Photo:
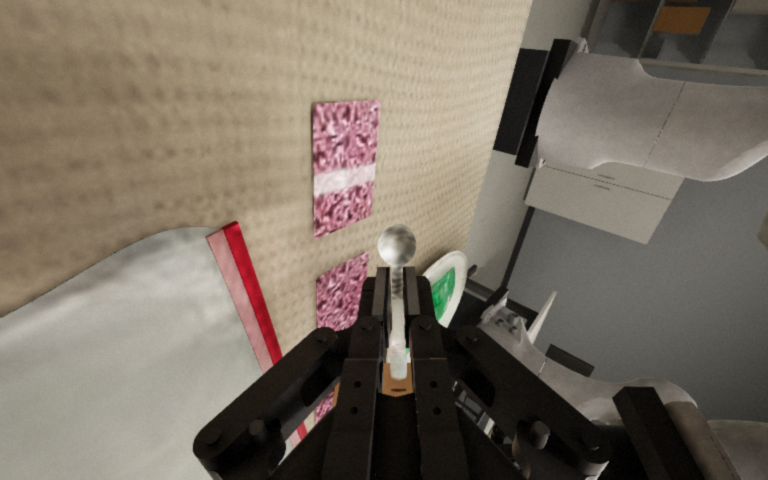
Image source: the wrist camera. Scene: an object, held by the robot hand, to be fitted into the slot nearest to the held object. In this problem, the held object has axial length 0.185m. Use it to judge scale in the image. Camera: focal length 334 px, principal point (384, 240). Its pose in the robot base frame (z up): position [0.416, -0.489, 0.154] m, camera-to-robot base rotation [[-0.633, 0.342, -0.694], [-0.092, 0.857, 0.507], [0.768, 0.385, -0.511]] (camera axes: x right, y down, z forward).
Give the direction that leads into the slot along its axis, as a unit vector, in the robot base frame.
[-0.23, 0.97, 0.00]
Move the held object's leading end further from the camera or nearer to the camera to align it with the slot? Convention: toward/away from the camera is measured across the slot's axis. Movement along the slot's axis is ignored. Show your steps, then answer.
Leading end at (398, 379), slot at (398, 390)
Gap along the axis ≈ 27.8 mm
Pushed straight in, it lands at (399, 394)
Its miss has a component of 4.3 px nearer to the camera
Scale that way ≈ 1.12 px/mm
Offset = 4.3 / 1.12 = 3.8 mm
So: Further
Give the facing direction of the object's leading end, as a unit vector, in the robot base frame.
[-0.30, 0.95, -0.09]
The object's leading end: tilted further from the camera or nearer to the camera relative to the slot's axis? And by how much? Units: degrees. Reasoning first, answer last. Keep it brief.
If it were straight, the object would be seen about 26° from end-on
It's seen about 20° from end-on
Its back end leans 26 - 20 = 6° nearer to the camera, so its leading end points further from the camera
So: 6° further
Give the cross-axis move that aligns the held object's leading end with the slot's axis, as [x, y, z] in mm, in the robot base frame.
[-2.3, -0.5, -3.1]
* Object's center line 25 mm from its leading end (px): (398, 367)
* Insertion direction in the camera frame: [0.06, 0.75, 0.65]
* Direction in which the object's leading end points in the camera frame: [0.04, 0.67, 0.74]
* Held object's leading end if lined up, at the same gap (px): (397, 375)
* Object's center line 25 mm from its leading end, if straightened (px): (397, 364)
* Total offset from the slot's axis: 3.9 mm
